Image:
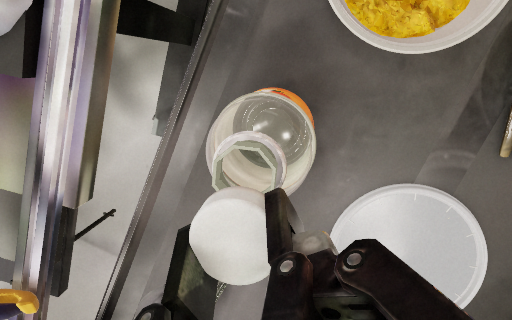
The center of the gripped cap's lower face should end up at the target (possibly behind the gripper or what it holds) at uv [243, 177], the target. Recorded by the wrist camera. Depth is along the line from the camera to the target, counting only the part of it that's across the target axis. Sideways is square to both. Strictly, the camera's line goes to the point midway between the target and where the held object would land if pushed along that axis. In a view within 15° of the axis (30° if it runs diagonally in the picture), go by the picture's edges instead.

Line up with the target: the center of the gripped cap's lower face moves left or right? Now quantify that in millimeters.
left, 8.3 mm
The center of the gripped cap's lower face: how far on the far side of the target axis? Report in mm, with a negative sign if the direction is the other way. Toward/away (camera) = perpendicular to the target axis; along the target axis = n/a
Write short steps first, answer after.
Leading end at (241, 227), target at (243, 177)
Gap along the axis ≈ 21.0 mm
Pushed straight on, it lands at (248, 209)
Its miss has a component of 26.4 px away from the camera
Scale that way ≈ 2.18 px/mm
Offset = 26.4 / 2.18 = 12.1 mm
Final answer: 12.1
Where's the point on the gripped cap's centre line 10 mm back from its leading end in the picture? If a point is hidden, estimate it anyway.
(235, 239)
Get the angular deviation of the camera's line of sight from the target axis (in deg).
18°
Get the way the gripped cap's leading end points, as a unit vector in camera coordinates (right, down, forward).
[0.16, -0.26, 0.95]
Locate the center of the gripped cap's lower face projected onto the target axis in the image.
(234, 191)
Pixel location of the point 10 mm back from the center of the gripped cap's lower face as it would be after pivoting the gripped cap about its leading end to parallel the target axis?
(236, 238)
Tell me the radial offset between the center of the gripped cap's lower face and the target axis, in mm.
14.7 mm
